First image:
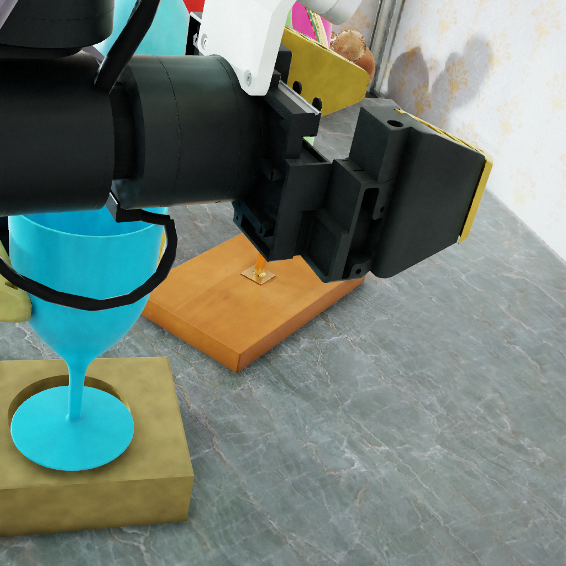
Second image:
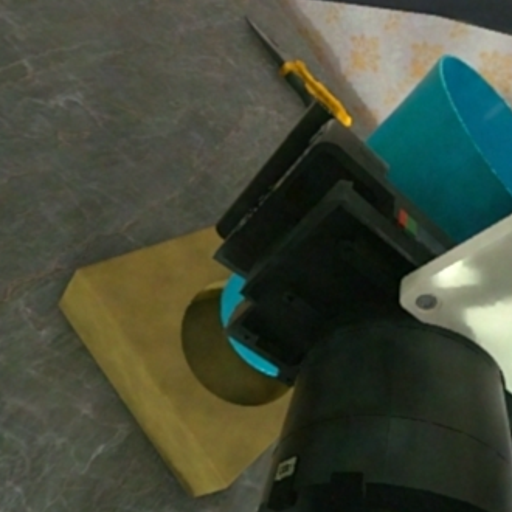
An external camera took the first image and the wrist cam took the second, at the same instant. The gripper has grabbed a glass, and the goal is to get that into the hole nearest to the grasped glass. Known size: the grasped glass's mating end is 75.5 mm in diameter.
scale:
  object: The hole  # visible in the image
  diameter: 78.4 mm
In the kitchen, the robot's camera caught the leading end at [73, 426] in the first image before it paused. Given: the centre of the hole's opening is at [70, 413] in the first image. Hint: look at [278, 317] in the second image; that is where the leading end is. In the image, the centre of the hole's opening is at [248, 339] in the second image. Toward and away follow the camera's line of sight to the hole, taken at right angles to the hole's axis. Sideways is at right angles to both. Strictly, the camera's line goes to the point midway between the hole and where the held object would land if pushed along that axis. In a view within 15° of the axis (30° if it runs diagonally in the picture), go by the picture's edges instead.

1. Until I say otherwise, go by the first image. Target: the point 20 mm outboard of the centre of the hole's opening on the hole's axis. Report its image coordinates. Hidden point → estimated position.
[71, 390]
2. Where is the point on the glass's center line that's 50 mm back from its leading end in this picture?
[77, 366]
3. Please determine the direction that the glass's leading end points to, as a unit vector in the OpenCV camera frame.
[-0.18, 0.82, 0.54]
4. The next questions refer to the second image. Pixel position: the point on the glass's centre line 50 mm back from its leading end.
[328, 281]
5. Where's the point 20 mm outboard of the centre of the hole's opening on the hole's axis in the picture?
[265, 326]
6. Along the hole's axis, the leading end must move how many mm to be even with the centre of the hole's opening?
8 mm
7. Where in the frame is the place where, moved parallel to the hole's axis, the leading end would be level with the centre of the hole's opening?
[271, 322]
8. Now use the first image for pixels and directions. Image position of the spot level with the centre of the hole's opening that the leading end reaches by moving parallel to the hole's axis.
[73, 436]
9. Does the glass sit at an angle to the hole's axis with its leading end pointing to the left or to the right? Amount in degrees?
Left, 1 degree
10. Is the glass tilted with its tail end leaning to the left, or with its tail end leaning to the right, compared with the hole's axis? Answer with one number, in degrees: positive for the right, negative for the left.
+1
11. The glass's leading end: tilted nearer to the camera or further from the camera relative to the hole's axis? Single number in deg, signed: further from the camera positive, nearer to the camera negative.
0
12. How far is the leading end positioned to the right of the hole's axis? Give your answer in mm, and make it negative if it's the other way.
+2
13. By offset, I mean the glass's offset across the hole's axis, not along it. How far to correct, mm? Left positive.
2 mm
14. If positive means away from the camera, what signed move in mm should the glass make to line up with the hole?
+21 mm
